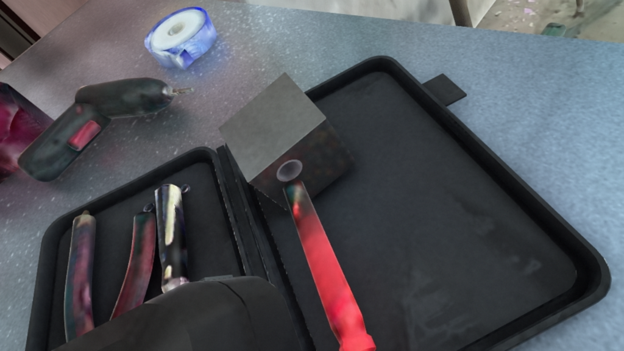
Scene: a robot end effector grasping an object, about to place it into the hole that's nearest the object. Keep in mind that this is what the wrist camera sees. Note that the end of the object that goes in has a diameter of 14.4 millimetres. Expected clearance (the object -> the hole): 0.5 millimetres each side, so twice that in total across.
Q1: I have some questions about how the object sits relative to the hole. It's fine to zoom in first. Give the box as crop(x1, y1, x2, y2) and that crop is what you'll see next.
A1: crop(240, 140, 370, 270)
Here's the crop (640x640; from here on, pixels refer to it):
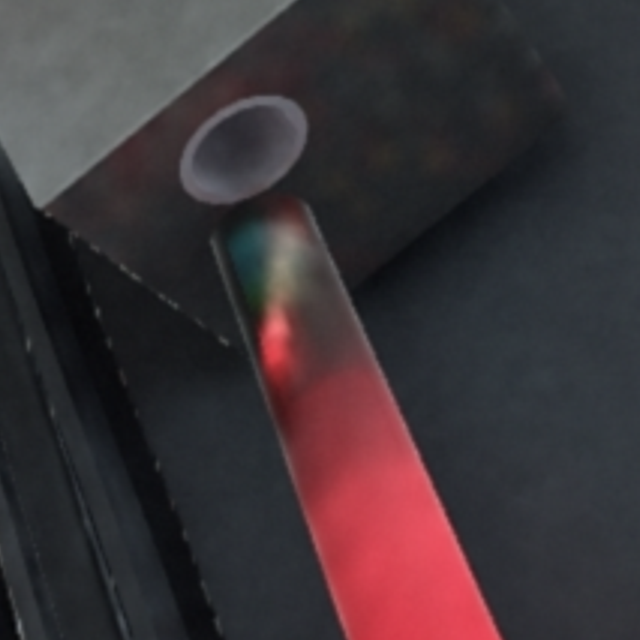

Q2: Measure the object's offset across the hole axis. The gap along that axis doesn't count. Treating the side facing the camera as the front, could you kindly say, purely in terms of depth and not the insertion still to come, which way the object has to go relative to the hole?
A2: Toward the back

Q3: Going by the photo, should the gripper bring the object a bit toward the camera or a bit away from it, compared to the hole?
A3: A bit away from the camera, 1.7 mm.

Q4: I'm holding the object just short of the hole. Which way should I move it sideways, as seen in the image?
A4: Right.

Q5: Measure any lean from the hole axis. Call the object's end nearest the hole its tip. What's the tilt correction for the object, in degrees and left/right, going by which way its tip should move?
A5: 9.3° left

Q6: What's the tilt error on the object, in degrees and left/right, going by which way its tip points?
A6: 9.3° right

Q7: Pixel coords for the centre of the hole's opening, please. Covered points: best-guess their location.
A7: (244, 150)

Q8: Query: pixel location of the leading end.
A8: (261, 229)

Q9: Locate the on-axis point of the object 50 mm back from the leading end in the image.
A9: (398, 575)

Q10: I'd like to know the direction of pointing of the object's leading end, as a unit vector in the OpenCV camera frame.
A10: [-0.33, -0.73, 0.60]

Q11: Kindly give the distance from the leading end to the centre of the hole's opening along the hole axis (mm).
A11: 13.5 mm

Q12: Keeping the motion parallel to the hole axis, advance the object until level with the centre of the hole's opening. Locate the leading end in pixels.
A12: (215, 159)
